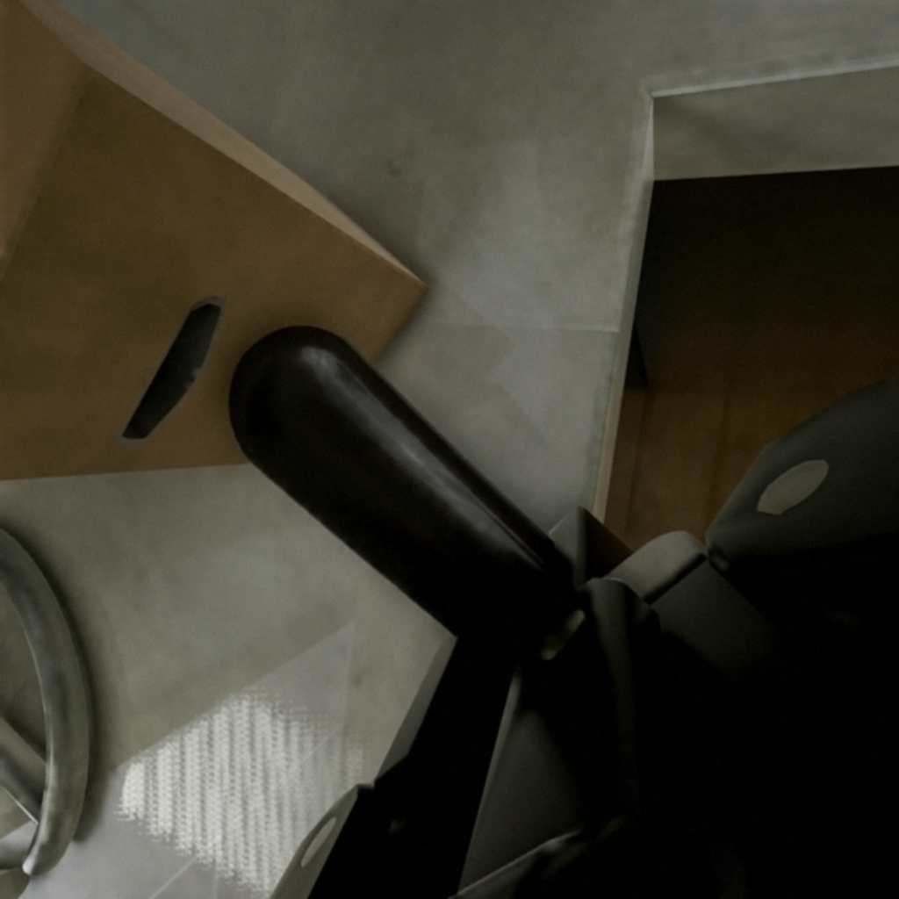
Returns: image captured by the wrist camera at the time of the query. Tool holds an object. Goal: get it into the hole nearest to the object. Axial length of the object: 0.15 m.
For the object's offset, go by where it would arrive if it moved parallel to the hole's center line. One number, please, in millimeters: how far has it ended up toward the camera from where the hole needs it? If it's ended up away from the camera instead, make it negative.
+1.3 mm
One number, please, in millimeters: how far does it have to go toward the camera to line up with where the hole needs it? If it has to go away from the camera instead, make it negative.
-1.3 mm
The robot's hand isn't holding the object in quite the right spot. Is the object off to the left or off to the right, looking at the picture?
It's off to the right.
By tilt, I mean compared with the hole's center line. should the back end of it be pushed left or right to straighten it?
left
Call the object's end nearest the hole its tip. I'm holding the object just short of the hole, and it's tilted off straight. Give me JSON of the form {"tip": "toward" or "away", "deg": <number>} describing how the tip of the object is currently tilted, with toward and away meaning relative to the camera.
{"tip": "toward", "deg": 15}
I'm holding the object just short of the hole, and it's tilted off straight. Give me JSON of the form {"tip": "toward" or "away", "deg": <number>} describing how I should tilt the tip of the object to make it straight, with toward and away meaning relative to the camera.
{"tip": "away", "deg": 15}
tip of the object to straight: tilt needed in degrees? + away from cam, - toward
+15°
